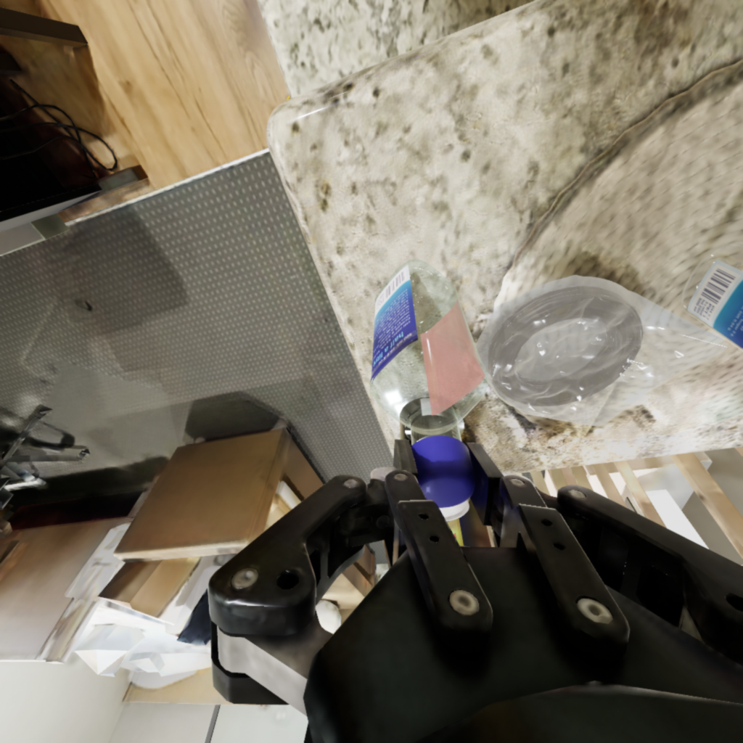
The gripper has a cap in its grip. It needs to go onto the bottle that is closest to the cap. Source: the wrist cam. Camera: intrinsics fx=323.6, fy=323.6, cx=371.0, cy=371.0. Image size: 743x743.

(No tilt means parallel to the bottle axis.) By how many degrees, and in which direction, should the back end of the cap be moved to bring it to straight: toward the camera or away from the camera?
4°, away from the camera
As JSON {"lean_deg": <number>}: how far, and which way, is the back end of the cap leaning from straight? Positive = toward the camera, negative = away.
{"lean_deg": 4}
